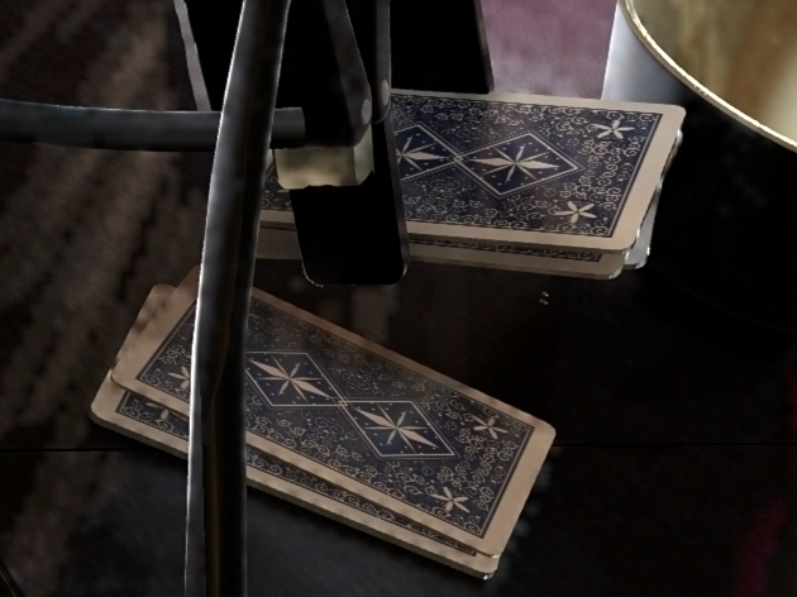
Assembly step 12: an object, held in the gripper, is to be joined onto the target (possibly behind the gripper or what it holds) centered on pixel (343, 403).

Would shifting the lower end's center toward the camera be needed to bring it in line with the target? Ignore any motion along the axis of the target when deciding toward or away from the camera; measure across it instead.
yes

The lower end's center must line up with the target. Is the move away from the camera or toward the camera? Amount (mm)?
toward, 23.8 mm

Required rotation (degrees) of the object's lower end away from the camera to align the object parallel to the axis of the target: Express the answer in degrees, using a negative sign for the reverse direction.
-8

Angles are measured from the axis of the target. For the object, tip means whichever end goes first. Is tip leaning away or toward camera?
away

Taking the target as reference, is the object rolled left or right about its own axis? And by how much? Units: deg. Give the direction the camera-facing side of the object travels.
right, 1°

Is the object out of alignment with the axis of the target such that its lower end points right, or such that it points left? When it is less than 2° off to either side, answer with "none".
right
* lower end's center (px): [454, 188]
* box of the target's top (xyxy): [104, 259, 560, 559]
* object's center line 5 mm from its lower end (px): [453, 168]
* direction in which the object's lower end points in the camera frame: [0.03, 0.83, 0.56]
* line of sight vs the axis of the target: 61°
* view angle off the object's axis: 60°

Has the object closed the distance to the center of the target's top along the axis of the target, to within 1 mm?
no
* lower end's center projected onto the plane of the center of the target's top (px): [380, 362]
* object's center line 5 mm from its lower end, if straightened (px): [463, 169]
